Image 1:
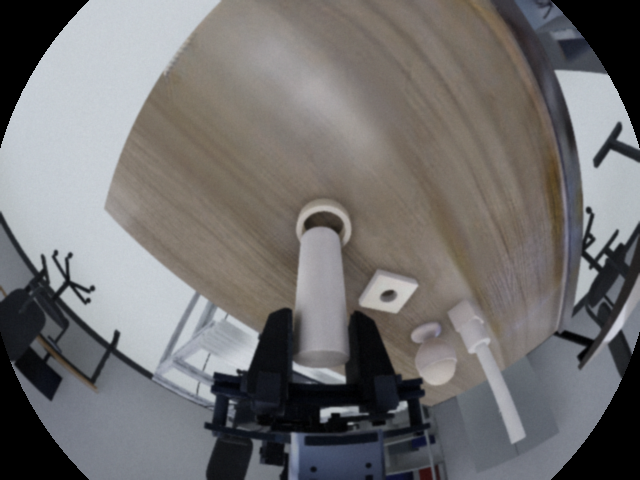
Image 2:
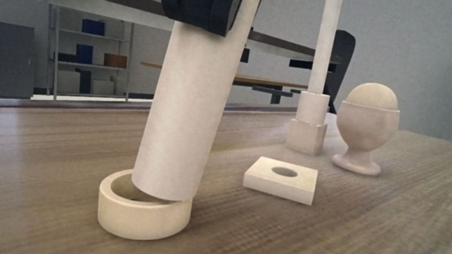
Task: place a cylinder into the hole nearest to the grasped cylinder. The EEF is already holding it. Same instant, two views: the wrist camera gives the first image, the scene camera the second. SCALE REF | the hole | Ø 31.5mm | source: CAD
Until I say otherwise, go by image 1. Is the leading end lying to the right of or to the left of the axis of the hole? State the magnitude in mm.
Left, 3 mm

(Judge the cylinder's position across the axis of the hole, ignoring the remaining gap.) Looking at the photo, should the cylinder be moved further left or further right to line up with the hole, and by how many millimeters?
Further right, 3 mm

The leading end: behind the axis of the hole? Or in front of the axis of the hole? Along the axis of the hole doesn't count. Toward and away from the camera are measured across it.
Behind

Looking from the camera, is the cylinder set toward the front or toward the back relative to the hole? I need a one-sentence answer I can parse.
It is set toward the back.

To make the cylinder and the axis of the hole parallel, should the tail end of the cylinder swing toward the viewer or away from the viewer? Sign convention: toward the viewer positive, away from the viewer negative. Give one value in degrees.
+9

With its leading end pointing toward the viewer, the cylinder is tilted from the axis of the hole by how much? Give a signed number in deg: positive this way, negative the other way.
+9

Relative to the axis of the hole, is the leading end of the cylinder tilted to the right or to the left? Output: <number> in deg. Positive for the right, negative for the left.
-1
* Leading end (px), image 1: (320, 242)
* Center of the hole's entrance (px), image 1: (323, 231)
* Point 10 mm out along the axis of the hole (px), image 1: (323, 238)
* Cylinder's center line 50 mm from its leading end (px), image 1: (321, 297)
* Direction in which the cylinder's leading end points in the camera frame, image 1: [-0.01, -0.65, 0.76]
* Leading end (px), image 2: (164, 183)
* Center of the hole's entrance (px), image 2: (148, 184)
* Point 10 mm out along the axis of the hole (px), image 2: (150, 163)
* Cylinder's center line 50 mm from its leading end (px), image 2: (197, 75)
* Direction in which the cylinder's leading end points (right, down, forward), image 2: [-0.31, 0.93, 0.18]
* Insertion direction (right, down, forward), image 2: [-0.15, 0.97, 0.20]
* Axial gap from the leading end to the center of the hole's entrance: 2 mm
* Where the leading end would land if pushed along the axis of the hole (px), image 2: (164, 189)
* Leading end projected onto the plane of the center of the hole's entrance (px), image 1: (320, 240)
